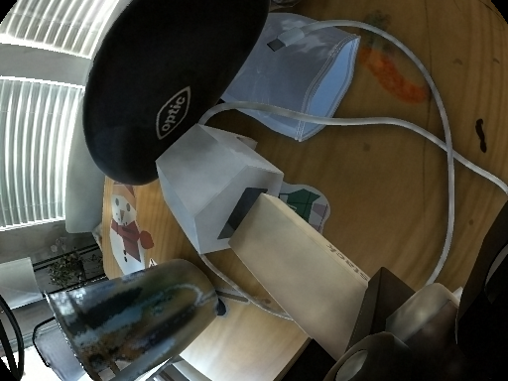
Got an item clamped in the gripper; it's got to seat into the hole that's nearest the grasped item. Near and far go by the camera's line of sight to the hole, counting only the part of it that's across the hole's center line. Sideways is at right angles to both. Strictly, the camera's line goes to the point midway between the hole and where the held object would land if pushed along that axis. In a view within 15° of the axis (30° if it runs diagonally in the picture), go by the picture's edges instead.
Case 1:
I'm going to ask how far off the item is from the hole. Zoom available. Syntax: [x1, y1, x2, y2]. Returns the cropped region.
[150, 140, 390, 380]
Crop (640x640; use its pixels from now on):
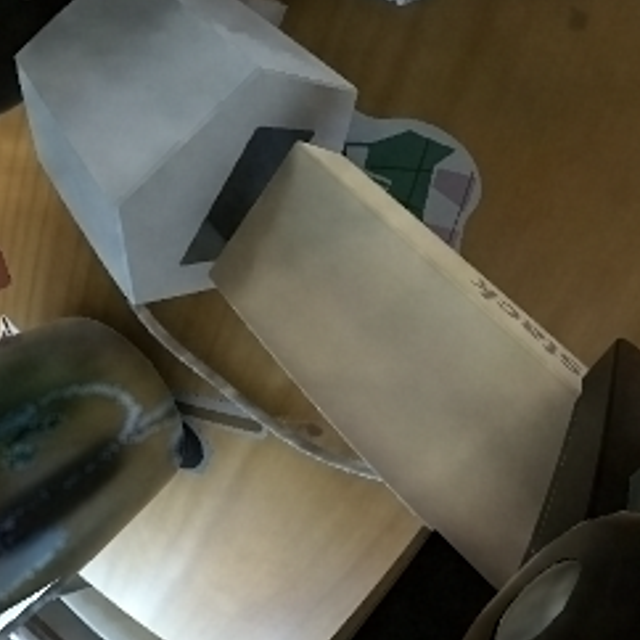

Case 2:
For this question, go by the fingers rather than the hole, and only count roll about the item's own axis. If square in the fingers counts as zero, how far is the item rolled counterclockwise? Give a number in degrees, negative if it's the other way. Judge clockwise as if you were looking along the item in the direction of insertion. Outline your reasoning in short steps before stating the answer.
Across its leading end, its midline runs from [232, 274] to [321, 146]
Square in the fingers, that would run from [239, 274] to [314, 145]
So it's rolled about 8° clockwise
So: -8

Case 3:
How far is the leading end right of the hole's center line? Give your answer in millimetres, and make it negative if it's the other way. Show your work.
Leading end at [274, 213], hole at [246, 199]
Gap along the axis ≈ 4.9 mm
Pushed straight in, it lands at [254, 193]
Its miss has a component of 9.9 px right
Scale that way ≈ 6.56 px/mm
Offset = 9.9 / 6.56 = 1.5 mm
So: 1.5

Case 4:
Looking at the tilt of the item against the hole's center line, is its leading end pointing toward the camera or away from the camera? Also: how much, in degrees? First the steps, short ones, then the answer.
If it were straight, the item would be seen about 64° from end-on
It's seen about 59° from end-on
Its back end leans 64 - 59 = 5° toward the camera, so its leading end points away from the camera
So: Away, 5 degrees

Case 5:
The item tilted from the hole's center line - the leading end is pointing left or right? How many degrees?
Right, 1 degree

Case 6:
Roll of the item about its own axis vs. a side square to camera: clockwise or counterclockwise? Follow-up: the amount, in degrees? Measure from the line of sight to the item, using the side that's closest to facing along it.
Counterclockwise, 22 degrees

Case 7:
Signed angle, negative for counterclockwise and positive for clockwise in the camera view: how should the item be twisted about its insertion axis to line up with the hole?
-7°

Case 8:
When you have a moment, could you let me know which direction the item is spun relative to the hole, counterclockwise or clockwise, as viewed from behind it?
Clockwise
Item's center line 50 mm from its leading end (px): [529, 466]
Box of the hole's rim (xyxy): [177, 125, 316, 266]
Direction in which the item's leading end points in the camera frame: [-0.60, -0.54, 0.59]
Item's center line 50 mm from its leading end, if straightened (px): [528, 461]
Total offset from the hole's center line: 1.5 mm
